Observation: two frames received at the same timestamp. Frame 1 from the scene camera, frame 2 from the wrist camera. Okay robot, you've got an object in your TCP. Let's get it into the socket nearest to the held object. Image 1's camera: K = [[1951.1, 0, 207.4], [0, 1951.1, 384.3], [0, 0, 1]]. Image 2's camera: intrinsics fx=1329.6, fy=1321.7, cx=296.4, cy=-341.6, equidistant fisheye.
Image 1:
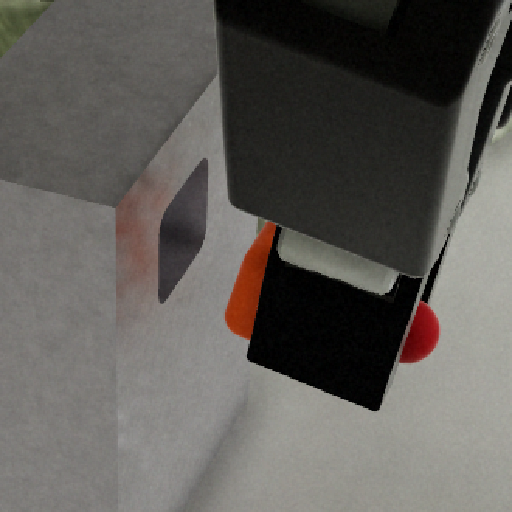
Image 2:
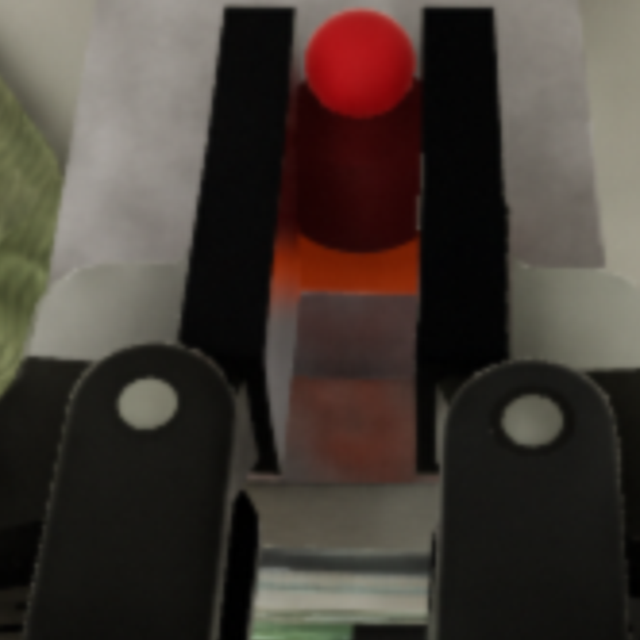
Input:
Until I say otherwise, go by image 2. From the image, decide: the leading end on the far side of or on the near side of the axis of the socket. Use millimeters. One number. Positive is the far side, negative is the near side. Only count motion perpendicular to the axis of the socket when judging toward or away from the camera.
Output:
+3
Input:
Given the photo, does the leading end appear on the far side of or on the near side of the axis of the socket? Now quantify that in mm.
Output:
Far side, 3 mm
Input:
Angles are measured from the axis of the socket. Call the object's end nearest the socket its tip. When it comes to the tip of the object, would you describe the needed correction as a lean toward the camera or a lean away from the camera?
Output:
Away
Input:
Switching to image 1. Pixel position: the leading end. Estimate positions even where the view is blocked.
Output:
(249, 259)
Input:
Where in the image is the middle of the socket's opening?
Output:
(183, 230)
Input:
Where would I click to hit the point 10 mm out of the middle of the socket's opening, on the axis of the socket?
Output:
(245, 245)
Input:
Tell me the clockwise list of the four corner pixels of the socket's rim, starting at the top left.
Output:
(208, 149), (206, 241), (158, 312), (159, 217)
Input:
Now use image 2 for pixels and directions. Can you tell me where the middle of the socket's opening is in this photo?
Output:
(367, 306)
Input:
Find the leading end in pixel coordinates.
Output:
(363, 243)
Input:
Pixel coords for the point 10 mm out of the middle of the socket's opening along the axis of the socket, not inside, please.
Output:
(366, 269)
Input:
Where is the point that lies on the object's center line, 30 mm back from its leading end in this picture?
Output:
(359, 28)
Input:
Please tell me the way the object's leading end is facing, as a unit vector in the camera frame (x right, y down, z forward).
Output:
[0.04, 0.90, 0.43]
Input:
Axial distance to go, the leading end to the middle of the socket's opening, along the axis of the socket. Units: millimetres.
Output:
11 mm
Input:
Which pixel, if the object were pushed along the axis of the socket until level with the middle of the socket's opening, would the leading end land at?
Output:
(363, 283)
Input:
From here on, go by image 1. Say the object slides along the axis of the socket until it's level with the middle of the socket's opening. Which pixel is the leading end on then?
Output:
(184, 243)
